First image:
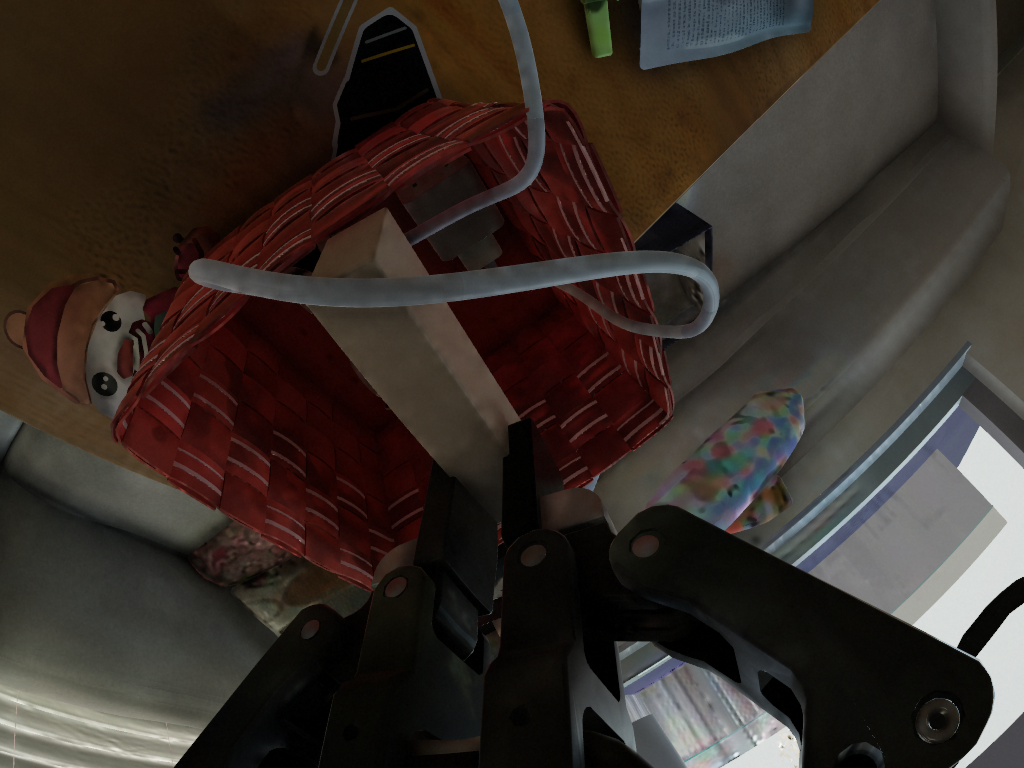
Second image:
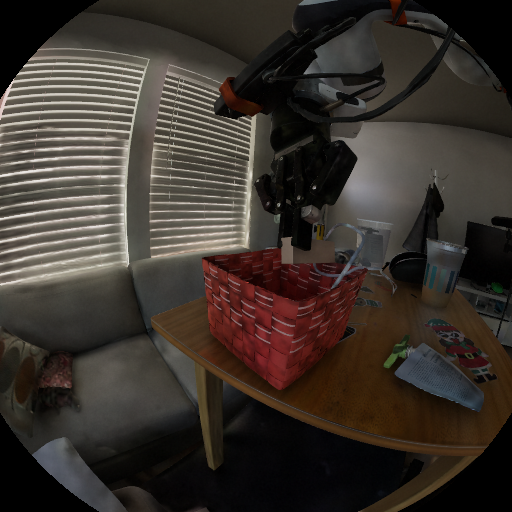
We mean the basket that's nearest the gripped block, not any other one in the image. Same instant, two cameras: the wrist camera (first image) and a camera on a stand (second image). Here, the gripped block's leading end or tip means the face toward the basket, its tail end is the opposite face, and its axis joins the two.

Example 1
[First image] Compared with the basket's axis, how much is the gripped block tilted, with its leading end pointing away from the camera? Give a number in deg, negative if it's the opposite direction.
4
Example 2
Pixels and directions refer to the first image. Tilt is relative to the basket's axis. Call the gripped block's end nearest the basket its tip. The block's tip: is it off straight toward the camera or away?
Away, by 4°.
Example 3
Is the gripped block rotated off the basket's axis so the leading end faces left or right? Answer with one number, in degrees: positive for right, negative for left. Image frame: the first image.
14
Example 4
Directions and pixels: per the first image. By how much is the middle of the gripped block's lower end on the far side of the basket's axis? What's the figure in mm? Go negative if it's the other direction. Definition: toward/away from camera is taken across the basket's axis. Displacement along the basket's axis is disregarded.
-26.8
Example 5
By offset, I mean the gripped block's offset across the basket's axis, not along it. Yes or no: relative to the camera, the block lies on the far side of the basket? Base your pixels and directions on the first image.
No
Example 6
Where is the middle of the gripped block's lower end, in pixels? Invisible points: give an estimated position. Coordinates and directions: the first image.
[442, 351]
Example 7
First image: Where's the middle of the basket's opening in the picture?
[443, 414]
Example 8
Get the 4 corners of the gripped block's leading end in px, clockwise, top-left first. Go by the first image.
[326, 239], [386, 205], [532, 436], [484, 455]
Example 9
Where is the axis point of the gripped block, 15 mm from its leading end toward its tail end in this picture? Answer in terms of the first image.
[443, 393]
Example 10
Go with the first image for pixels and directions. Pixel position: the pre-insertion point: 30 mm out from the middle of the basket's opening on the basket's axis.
[478, 493]
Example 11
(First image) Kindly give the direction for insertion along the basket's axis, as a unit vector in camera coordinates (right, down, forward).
[-0.37, -0.60, 0.71]
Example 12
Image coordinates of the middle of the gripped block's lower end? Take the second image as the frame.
[311, 263]
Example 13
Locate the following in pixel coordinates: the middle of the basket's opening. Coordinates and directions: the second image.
[286, 271]
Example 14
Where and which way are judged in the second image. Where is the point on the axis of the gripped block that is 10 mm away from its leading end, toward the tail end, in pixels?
[311, 253]
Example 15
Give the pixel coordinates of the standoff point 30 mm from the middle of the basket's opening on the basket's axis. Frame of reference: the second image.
[289, 242]
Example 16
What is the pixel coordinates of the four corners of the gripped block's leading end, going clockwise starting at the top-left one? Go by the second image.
[281, 263], [324, 262], [335, 262], [292, 263]
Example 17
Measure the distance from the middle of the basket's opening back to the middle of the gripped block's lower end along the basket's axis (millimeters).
8.3
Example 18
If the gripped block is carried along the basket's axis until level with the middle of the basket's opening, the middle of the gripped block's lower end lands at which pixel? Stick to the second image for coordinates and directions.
[310, 270]
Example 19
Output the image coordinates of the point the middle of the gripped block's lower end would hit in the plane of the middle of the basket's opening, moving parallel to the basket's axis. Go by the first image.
[433, 333]
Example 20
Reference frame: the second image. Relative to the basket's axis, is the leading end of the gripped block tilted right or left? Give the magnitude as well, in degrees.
6° right
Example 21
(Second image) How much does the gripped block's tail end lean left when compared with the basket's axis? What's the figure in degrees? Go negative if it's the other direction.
6
